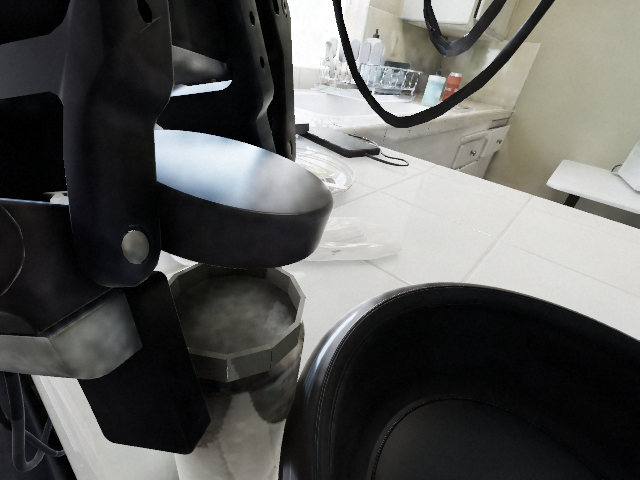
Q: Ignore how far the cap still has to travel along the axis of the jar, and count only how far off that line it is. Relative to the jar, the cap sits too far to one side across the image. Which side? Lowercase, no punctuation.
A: left
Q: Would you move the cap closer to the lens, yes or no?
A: Yes
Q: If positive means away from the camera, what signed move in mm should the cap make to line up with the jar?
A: -2.0 mm
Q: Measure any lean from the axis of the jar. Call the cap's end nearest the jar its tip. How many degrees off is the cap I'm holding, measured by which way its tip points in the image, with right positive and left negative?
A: -11°
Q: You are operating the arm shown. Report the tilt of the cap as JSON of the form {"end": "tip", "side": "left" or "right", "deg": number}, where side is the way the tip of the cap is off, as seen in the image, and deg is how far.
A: {"end": "tip", "side": "left", "deg": 11}
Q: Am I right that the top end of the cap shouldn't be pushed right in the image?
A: Yes
